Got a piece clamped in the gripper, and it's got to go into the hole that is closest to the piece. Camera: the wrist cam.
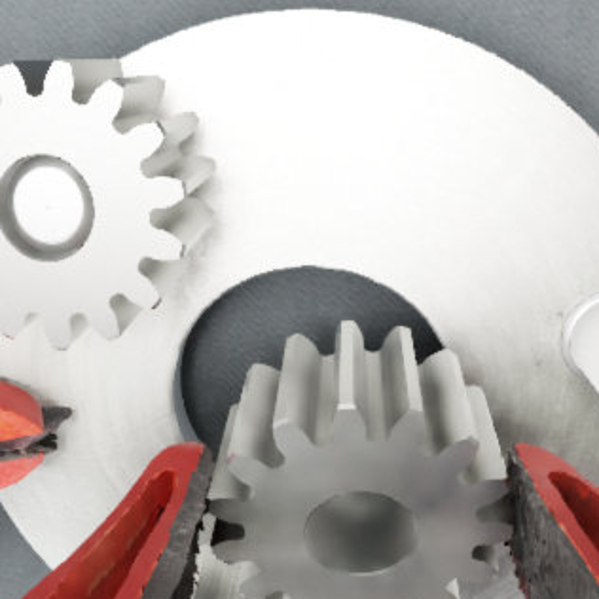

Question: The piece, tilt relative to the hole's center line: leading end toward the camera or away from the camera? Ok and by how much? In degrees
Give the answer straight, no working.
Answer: Toward, 6°
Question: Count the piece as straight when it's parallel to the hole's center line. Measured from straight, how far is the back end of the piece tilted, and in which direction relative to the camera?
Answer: 6°, away from the camera
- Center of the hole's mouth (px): (312, 404)
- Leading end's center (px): (359, 436)
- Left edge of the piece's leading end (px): (228, 429)
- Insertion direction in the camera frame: [-0.04, -0.10, 0.99]
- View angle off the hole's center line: 24°
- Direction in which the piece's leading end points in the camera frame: [-0.03, -0.21, 0.98]
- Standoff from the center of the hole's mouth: 12.8 mm
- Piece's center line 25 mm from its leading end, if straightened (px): (361, 516)
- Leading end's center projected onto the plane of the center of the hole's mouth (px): (358, 404)
